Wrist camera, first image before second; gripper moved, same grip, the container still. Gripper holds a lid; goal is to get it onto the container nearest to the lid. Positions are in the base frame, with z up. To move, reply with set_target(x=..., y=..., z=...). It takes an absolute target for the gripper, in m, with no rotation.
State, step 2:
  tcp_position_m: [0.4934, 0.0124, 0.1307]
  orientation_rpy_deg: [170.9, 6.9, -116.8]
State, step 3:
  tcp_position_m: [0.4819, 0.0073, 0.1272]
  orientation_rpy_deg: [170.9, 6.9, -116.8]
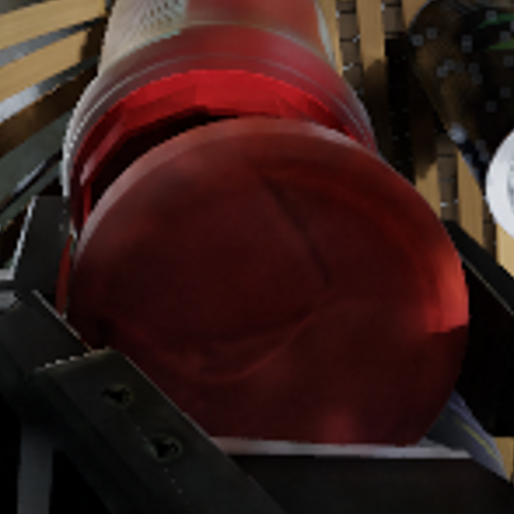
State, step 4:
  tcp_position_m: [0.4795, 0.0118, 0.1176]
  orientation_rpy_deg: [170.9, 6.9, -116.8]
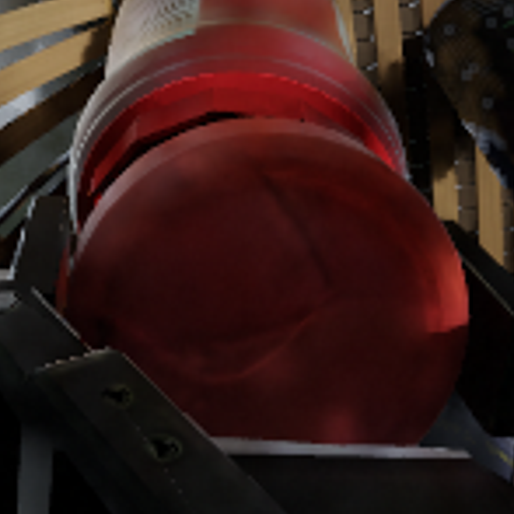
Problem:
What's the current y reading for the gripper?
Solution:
0.0118
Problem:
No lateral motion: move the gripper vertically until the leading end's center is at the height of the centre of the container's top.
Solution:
set_target(x=0.4795, y=0.0118, z=0.1066)
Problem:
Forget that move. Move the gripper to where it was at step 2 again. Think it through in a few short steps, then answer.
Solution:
Now at [0.4795, 0.0118, 0.1176]
Move by [0.0139, 0.0006, 0.0131]
x: 0.4795 + 0.0139 = 0.4934
y: 0.0118 + 0.0006 = 0.0124
z: 0.1176 + 0.0131 = 0.1307
Answer: set_target(x=0.4934, y=0.0124, z=0.1307)
